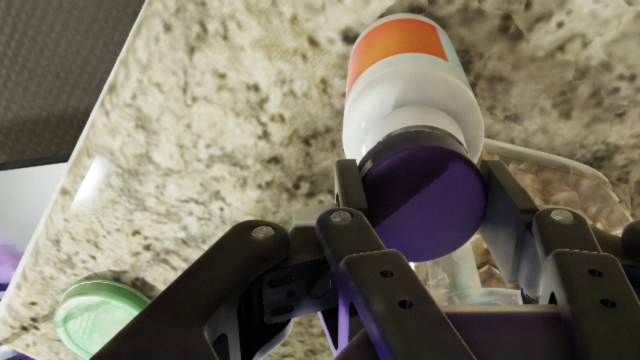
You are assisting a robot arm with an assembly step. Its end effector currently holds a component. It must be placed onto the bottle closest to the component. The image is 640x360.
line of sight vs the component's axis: 30.8 degrees
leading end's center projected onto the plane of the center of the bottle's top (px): [411, 180]
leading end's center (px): [412, 186]
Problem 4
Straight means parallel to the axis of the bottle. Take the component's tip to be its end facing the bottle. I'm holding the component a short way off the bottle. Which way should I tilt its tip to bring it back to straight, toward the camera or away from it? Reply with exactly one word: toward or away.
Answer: toward
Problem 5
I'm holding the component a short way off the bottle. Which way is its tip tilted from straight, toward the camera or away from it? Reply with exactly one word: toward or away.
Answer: away
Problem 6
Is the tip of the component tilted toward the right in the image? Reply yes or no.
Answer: no
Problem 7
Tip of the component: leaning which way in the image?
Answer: Left
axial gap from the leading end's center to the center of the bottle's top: 4.0 mm
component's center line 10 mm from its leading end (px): [419, 202]
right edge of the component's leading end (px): [474, 174]
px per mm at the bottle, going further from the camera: 2.6
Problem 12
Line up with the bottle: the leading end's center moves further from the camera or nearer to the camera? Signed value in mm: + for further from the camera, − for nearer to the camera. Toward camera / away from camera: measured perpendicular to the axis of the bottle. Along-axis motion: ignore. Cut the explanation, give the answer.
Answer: -2.8
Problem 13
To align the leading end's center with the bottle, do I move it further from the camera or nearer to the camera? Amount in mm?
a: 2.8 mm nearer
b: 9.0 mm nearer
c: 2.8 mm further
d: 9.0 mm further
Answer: a
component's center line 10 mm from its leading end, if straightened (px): [414, 204]
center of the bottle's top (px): [417, 172]
